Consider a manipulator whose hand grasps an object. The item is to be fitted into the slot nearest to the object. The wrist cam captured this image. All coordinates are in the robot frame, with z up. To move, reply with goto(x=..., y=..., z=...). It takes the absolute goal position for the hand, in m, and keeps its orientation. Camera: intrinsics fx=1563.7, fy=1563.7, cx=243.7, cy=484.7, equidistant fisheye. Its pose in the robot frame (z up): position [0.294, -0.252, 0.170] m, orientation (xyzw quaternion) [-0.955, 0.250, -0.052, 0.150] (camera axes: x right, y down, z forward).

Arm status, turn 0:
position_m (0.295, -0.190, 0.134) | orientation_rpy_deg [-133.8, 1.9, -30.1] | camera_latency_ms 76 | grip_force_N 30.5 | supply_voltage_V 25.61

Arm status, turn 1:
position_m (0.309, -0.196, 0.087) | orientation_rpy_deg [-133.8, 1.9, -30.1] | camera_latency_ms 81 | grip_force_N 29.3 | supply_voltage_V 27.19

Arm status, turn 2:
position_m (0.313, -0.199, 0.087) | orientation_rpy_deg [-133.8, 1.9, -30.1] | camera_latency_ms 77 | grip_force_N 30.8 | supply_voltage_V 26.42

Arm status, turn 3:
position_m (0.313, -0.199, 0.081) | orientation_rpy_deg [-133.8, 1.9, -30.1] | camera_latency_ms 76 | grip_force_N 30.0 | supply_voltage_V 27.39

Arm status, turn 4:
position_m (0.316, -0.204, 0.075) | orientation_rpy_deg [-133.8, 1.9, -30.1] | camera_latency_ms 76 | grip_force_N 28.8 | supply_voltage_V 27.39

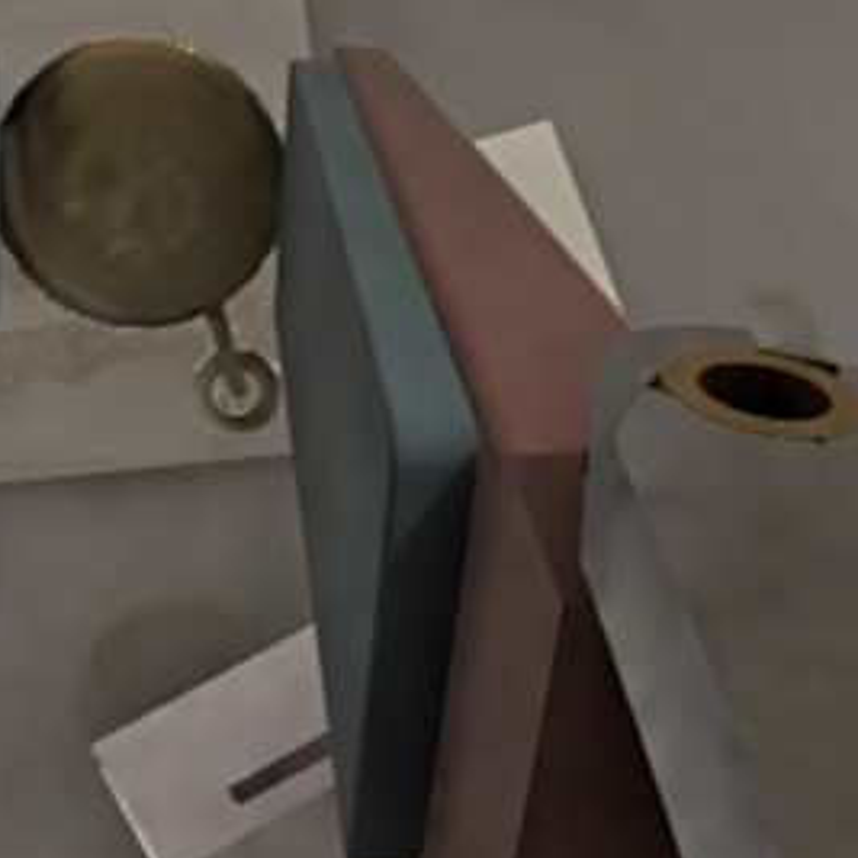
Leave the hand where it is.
goto(x=0.316, y=-0.204, z=0.075)
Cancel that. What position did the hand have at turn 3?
(0.313, -0.199, 0.081)
